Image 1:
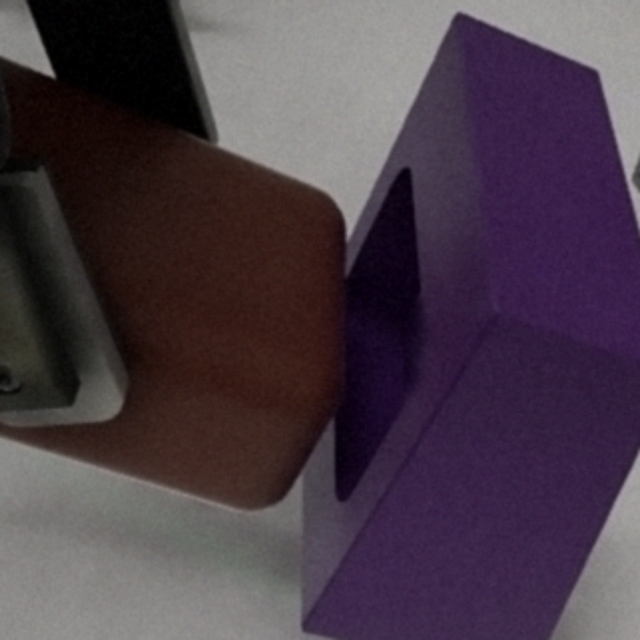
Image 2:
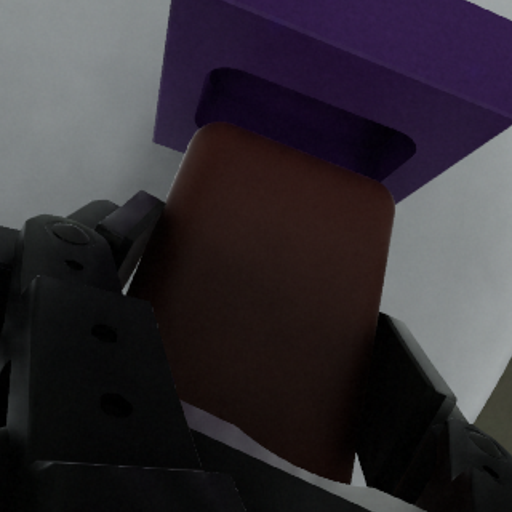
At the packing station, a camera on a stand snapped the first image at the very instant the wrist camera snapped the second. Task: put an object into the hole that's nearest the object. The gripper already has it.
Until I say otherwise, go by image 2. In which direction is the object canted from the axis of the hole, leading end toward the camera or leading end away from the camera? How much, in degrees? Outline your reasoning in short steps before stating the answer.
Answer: If it were straight, the object would be seen about 63° from end-on
It's seen about 61° from end-on
Its rear end leans 63 - 61 = 2° toward the camera, so its leading end points away from the camera
Answer: Away, 2°

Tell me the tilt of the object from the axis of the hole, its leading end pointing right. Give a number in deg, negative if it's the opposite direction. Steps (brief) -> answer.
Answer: Leading end at [290, 171]
50 mm back along its center line: [236, 355]
If it were straight, that would be at [240, 358]
The difference has a component of 4.5 px left
At about 4.38 px/mm, that's 4.5 / 4.38 = 1.0 mm
Its rear end leans asin(1.0 / 50) = 1° that way, so its leading end points right
Answer: +1

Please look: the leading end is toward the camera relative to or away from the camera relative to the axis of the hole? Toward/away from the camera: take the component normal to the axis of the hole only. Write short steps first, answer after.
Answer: Image 2: leading end at [290, 171], hole at [300, 136]
Image 1: leading end at [319, 361], hole at [372, 331]
Let g be the gap along the axis, d the offset away from image 2's camera, and s the offset to the right in image 2
s ≈ -0.2 mm
In image 2 it looks 9.9 mm out along the axis: 0.86 g + 0.51 d = 9.9
In image 1 it looks 7.4 mm across the axis (down is positive): 0.9 d + 0.44 s = 7.4
Solving: g = 6.6 mm, d = 8.3 mm
Answer: Away

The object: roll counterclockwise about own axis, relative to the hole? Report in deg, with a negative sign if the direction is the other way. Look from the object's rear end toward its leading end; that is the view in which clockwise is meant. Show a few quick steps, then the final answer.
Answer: Across its leading end, its midline runs from [207, 139] to [368, 201]
Matched to the hole, that would run from [207, 139] to [368, 201]
So it's rolled about 0°
Answer: 0
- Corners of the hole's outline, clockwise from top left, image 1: [409, 147], [426, 366], [335, 522], [332, 306]
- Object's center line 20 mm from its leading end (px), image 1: [207, 321]
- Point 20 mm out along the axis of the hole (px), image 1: [260, 295]
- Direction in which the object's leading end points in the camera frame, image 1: [0.91, 0.25, 0.34]
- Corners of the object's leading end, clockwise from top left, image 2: [216, 112], [392, 181], [349, 218], [199, 161]
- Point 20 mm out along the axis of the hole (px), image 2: [282, 203]
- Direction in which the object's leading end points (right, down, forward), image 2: [0.24, -0.84, 0.49]
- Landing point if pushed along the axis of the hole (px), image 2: [295, 150]
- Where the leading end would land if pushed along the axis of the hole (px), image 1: [354, 372]
